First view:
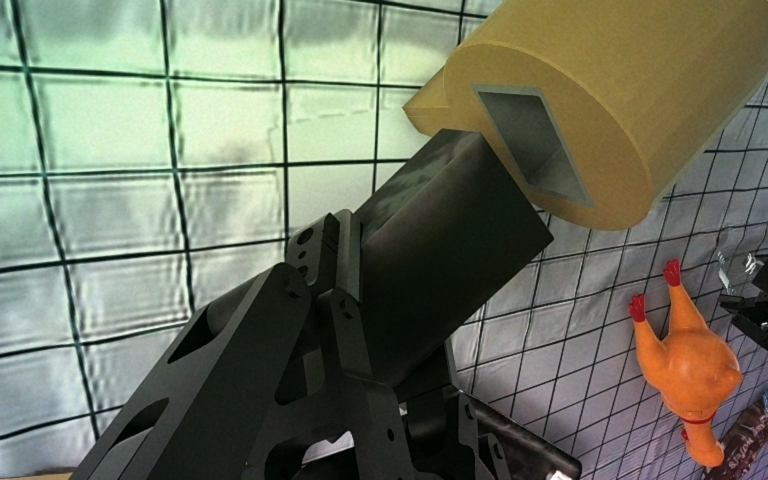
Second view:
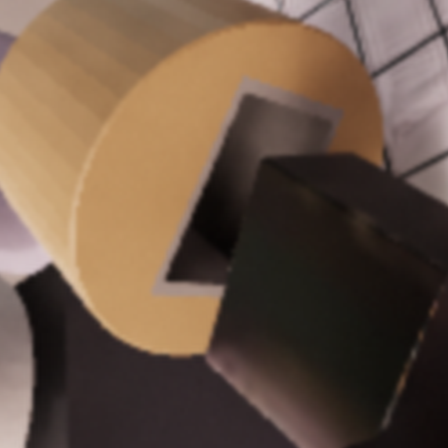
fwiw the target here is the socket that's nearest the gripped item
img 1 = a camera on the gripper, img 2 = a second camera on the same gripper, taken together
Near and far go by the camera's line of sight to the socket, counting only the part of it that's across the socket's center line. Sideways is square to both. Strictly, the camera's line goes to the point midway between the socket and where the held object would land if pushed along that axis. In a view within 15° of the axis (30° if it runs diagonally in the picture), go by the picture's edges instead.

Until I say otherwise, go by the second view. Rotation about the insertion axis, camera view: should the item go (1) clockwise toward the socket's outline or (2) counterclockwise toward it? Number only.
1
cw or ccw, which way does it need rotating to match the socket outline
cw
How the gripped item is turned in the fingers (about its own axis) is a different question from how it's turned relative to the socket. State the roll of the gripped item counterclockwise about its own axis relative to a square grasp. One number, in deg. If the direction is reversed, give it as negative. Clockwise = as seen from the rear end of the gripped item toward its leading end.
+10.8
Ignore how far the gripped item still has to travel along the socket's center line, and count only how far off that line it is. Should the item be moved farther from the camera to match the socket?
Yes
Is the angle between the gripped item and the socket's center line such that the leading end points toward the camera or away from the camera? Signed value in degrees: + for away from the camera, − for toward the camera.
-5.5
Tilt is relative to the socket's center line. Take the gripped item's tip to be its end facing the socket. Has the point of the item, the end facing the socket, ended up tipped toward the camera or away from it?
Toward the camera
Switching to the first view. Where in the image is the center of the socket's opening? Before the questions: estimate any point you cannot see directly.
(532, 146)
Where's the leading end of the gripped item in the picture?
(498, 181)
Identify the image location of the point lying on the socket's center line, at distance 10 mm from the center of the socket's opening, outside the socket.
(514, 165)
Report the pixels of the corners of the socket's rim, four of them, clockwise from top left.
(476, 90), (539, 96), (588, 201), (527, 183)
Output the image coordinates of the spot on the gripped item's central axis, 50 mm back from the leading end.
(395, 278)
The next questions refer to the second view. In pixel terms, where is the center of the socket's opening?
(253, 197)
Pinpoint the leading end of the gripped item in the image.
(279, 250)
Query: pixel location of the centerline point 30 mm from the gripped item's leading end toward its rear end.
(378, 320)
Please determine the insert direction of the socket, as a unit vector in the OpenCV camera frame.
[-0.65, -0.35, 0.67]
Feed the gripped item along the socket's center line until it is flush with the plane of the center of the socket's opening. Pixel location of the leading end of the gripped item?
(230, 210)
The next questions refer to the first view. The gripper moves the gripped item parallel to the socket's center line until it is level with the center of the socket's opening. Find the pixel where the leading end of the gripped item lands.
(538, 139)
